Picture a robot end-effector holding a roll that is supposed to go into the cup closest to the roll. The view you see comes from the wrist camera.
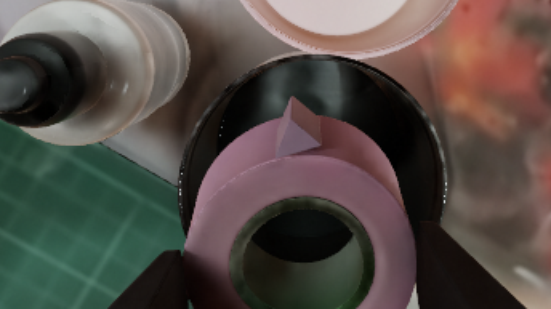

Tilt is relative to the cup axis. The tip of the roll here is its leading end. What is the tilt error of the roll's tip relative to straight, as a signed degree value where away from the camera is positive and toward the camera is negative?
-11°
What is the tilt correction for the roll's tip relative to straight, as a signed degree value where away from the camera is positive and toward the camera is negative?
+11°
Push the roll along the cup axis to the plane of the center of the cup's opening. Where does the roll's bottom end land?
(299,183)
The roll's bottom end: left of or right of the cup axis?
left
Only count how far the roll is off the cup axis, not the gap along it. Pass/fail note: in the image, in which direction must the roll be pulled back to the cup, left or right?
Right
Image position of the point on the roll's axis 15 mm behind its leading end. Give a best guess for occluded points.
(301,252)
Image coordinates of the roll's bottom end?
(301,211)
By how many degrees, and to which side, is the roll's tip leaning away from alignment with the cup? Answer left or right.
2 degrees, right
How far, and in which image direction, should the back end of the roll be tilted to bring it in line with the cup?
2° to the right
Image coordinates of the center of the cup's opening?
(315,188)
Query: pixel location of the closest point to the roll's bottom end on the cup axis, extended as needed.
(319,217)
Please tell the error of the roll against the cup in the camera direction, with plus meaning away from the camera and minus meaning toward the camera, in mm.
-1.7 mm
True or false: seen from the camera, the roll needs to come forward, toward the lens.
False
